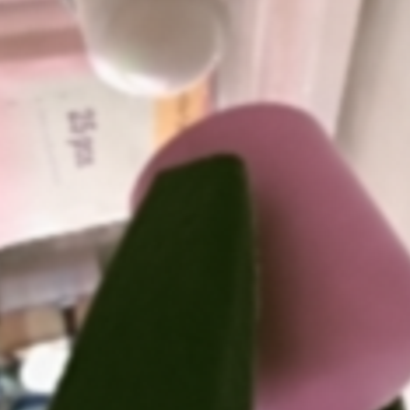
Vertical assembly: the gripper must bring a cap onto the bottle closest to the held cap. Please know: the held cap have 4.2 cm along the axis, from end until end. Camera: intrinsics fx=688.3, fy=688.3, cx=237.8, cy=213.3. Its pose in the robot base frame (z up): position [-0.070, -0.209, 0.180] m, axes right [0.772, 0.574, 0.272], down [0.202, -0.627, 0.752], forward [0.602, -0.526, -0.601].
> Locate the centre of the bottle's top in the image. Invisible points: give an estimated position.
[172, 72]

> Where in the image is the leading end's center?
[233, 188]

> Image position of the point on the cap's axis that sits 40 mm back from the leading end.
[341, 390]

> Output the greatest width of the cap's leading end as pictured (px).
217 px

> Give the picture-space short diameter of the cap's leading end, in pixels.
139 px

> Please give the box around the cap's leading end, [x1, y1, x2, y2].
[128, 101, 330, 260]

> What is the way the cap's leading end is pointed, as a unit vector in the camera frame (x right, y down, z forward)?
[-0.37, -0.70, 0.61]

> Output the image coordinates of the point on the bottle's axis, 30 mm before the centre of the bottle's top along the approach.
[210, 183]

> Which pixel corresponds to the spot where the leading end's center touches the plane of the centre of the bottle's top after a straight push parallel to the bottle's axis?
[190, 72]

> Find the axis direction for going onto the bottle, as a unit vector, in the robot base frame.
[0.00, 0.00, -1.00]

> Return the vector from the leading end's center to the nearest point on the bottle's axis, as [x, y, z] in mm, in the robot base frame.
[-3.4, -1.5, 0.0]

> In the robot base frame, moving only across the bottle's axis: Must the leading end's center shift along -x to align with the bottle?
Yes

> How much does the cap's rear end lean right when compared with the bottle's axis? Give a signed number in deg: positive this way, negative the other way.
6

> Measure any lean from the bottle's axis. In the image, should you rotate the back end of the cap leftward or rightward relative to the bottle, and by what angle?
Leftward, 6°

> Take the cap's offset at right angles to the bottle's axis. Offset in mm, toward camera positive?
-2 mm
